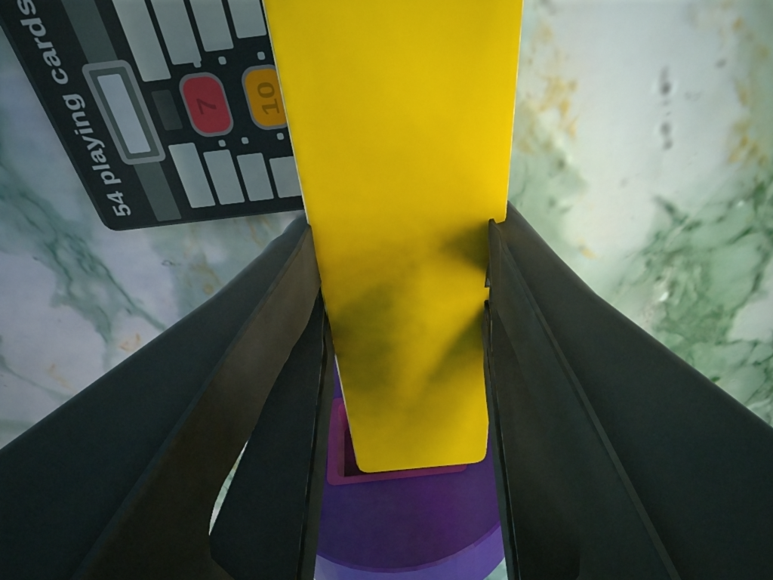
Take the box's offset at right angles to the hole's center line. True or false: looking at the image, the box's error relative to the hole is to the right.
True

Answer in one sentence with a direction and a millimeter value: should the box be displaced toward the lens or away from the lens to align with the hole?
It should be displaced 13.5 mm away from the lens.

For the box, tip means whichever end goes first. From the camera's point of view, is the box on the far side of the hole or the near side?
The near side

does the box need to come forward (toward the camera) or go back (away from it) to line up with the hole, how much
back, 13.5 mm

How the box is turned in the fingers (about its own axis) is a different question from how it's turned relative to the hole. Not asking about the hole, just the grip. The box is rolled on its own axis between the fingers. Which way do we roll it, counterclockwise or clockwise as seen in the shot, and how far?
Clockwise, 6°

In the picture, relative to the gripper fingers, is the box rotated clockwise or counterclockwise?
It's rotated counterclockwise.
